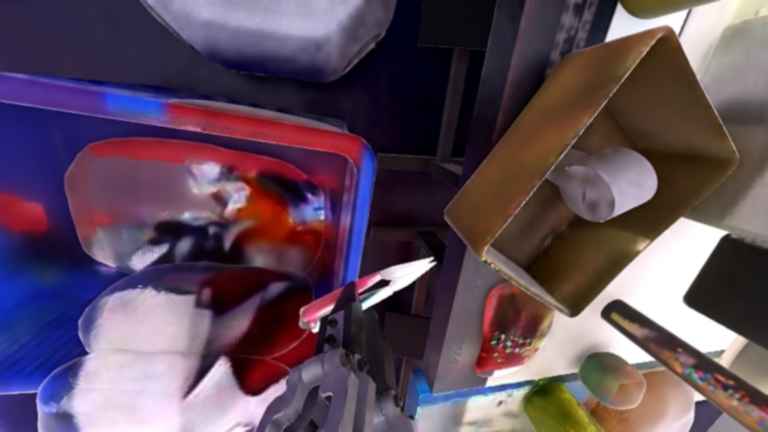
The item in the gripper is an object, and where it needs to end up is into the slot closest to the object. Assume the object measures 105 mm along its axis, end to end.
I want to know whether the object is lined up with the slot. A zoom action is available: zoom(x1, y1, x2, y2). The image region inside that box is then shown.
zoom(350, 50, 710, 410)
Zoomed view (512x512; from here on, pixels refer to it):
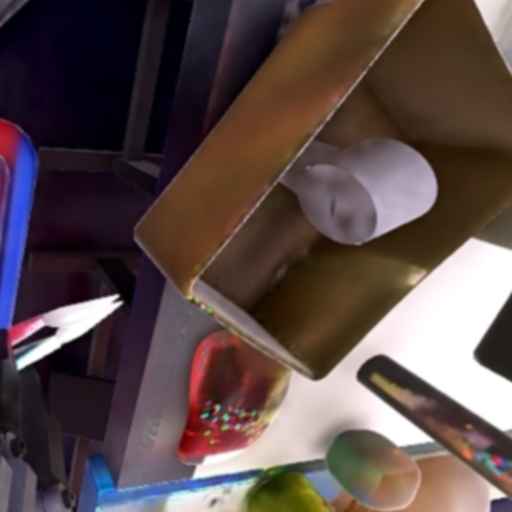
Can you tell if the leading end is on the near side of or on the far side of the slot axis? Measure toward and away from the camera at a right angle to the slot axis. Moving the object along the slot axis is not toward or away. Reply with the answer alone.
Far side
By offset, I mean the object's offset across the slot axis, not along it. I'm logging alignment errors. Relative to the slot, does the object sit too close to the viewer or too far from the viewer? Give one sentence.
It sits too far from the viewer.
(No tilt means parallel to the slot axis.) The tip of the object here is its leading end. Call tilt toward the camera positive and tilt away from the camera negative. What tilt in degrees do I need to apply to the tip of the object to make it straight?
-10°
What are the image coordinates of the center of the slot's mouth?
(332,204)
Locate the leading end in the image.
(120,298)
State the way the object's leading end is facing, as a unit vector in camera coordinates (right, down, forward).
[0.87, -0.46, -0.15]
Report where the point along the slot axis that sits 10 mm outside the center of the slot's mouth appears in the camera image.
(313,214)
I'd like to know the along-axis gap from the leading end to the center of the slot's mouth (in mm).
105.3
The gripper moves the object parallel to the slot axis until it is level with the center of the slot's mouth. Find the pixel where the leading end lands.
(325,201)
